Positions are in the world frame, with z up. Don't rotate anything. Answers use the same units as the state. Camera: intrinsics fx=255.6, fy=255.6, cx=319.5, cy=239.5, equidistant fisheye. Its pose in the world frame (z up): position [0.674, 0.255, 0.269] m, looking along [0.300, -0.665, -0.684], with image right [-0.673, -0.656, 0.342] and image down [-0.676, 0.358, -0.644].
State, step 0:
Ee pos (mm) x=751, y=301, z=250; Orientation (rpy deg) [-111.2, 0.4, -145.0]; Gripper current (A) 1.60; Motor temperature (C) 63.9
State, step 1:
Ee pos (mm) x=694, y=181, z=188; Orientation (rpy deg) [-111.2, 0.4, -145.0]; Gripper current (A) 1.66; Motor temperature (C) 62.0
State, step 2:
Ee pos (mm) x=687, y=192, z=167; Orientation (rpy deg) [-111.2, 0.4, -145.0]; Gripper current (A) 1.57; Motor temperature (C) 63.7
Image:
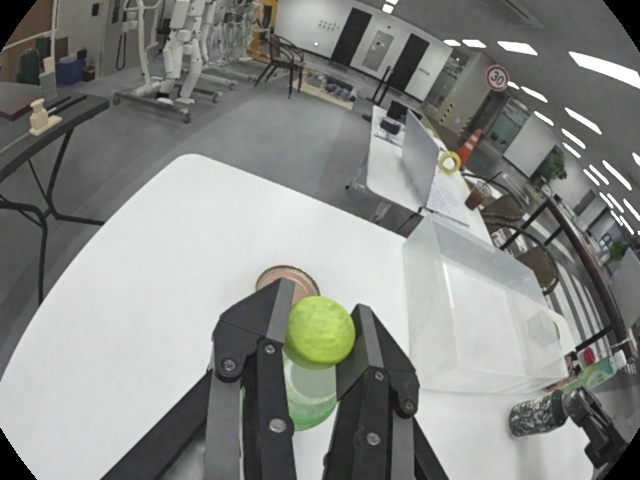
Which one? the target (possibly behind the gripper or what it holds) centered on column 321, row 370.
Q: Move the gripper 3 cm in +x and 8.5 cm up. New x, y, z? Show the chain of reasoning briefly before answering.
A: Now at x=687, y=192, z=167
Move by x=30, y=0, z=85
x: 687 + 30 = 717
y: 192 + 0 = 192
z: 167 + 85 = 252
So: x=717, y=192, z=252

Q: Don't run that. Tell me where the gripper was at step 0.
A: x=751, y=301, z=250

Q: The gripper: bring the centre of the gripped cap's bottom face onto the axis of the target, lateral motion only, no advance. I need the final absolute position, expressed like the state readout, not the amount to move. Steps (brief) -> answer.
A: Now at x=687, y=192, z=167
Move by x=-15, y=0, z=0
x: 687 - 15 = 672
y: 192 + 0 = 192
z: 167 + 0 = 167
So: x=672, y=192, z=167

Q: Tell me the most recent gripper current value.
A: 1.57 A
